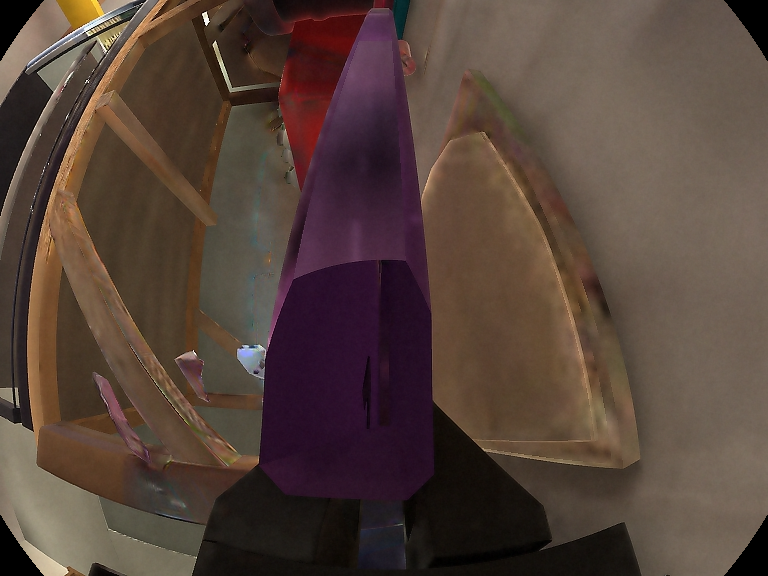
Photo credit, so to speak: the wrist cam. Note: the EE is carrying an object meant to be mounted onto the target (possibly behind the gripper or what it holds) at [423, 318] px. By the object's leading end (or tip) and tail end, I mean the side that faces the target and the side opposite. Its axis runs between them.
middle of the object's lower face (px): [393, 276]
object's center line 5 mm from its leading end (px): [382, 276]
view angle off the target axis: 76°
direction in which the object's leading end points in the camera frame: [1.00, 0.00, -0.01]
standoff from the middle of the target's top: 19.4 mm
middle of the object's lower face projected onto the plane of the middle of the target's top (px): [433, 275]
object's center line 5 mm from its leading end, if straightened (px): [382, 276]

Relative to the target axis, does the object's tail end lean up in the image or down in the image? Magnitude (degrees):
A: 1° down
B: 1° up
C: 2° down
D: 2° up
D

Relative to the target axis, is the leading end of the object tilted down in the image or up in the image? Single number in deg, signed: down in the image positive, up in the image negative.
+2

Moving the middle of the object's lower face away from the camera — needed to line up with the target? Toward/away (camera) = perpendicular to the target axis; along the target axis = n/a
yes

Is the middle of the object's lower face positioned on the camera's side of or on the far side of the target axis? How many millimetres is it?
camera's side, 21.9 mm

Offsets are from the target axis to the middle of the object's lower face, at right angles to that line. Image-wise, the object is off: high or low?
High

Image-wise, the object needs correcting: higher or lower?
Lower

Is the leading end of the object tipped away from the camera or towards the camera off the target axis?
towards
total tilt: 8°
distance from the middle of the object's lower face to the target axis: 30.6 mm
